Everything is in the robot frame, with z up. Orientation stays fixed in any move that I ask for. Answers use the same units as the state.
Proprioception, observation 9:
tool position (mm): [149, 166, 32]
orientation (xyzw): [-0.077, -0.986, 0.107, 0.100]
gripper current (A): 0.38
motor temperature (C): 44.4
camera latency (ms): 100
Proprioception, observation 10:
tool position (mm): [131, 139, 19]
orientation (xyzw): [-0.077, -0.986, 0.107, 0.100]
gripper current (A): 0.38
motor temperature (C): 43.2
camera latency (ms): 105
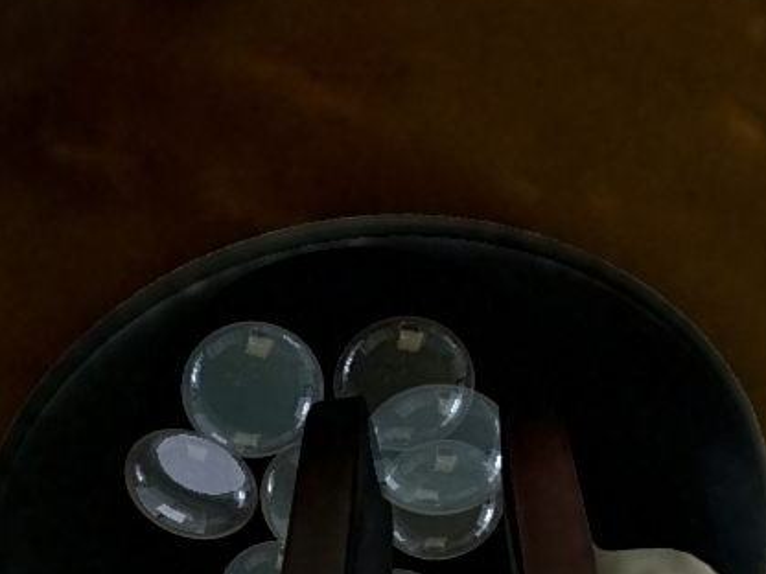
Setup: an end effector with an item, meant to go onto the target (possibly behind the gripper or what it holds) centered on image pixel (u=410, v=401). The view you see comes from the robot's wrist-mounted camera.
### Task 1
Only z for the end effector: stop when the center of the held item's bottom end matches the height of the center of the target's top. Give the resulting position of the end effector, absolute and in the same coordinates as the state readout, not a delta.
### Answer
[131, 139, 14]
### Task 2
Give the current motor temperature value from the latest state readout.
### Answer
43.2 C
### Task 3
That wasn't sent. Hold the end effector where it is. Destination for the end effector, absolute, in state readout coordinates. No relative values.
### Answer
[131, 139, 19]
